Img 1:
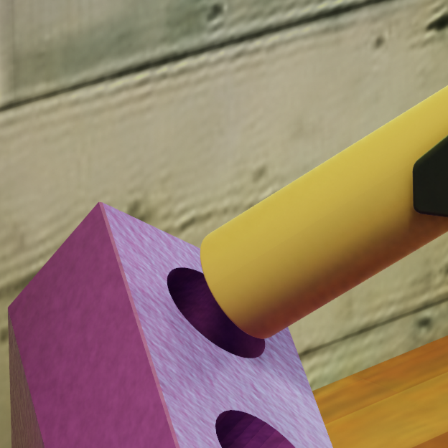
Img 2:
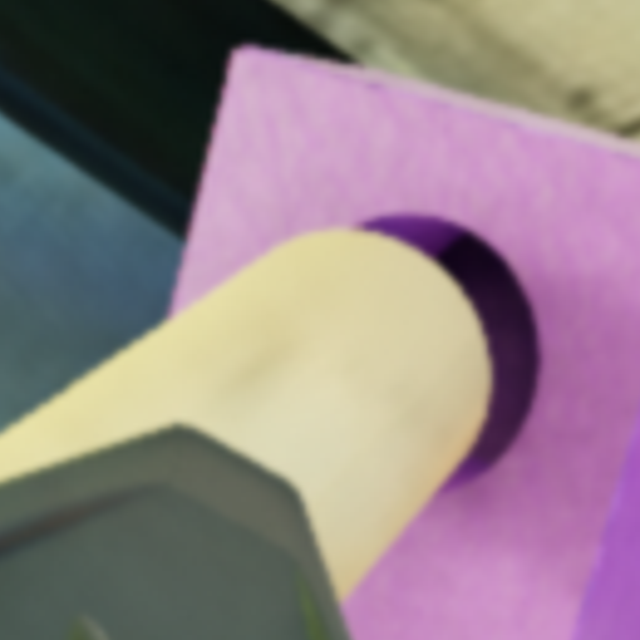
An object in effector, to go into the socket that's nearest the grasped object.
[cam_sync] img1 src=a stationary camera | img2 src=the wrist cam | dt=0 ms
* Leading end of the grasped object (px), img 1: [237, 286]
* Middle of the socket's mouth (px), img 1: [216, 312]
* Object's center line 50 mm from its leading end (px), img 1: [399, 188]
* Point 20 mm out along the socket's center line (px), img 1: [266, 256]
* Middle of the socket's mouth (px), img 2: [406, 355]
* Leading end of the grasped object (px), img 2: [355, 366]
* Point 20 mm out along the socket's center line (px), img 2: [323, 364]
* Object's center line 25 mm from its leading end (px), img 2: [268, 443]
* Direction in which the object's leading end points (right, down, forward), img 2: [0.35, -0.32, 0.88]
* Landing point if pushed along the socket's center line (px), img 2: [394, 361]
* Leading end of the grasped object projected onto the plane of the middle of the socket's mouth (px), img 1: [213, 313]
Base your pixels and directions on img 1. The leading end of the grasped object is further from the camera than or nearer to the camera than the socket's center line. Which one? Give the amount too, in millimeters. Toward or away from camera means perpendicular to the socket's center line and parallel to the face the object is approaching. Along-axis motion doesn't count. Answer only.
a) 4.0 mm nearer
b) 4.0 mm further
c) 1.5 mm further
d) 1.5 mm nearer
d
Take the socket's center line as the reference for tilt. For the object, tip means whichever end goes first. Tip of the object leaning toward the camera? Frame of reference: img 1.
No
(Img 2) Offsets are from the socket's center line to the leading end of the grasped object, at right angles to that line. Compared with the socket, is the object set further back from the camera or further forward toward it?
Further back
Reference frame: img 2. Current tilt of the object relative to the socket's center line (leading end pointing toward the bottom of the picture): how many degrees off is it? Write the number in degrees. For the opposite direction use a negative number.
-14.6
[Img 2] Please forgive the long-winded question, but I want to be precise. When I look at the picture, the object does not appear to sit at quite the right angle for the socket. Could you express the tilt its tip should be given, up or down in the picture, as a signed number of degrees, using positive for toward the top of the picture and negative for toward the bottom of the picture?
-14.6°
